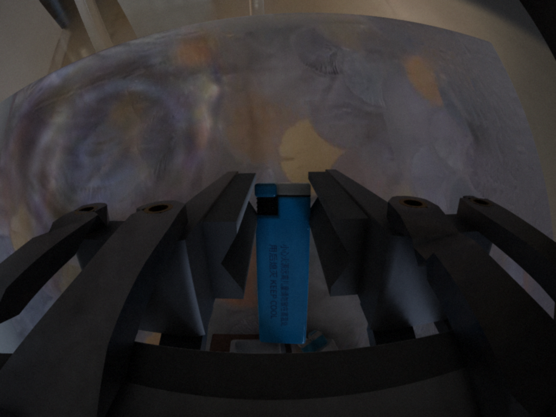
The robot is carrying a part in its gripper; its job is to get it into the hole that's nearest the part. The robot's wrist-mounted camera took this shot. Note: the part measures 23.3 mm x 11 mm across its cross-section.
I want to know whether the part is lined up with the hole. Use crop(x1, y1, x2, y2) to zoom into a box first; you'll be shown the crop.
crop(130, 160, 370, 400)
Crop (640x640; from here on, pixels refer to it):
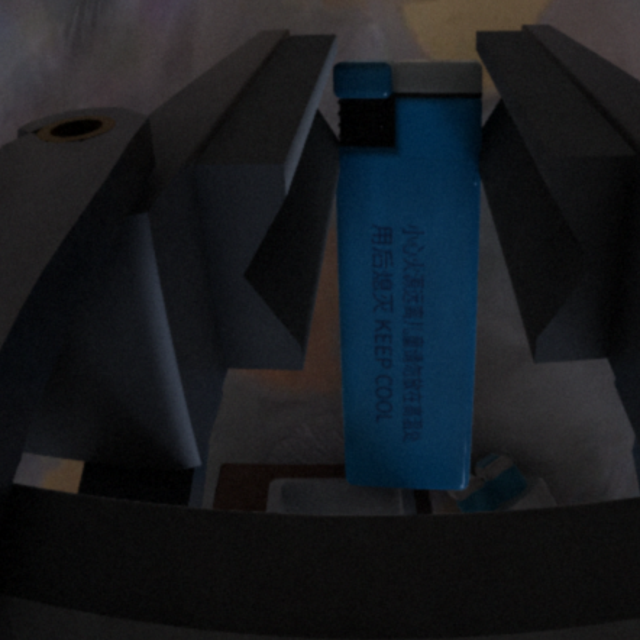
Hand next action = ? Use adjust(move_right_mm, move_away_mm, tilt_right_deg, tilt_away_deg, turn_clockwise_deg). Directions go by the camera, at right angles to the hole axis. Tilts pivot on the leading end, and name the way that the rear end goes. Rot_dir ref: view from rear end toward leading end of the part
adjust(-13.4, 1.2, 0, -4, -9)
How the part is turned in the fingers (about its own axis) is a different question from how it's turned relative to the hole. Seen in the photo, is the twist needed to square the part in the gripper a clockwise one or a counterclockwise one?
It's a counterclockwise twist.
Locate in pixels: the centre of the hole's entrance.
[340, 501]
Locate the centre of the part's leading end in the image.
[408, 474]
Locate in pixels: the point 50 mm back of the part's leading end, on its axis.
[409, 233]
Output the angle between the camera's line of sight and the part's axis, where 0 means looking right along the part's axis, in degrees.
53°
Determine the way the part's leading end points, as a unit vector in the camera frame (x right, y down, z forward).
[0.00, 0.99, 0.15]
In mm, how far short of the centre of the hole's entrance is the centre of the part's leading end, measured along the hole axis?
8 mm
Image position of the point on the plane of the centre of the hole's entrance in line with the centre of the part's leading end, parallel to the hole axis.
[407, 504]
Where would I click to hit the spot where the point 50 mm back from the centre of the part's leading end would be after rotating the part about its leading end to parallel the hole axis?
[412, 241]
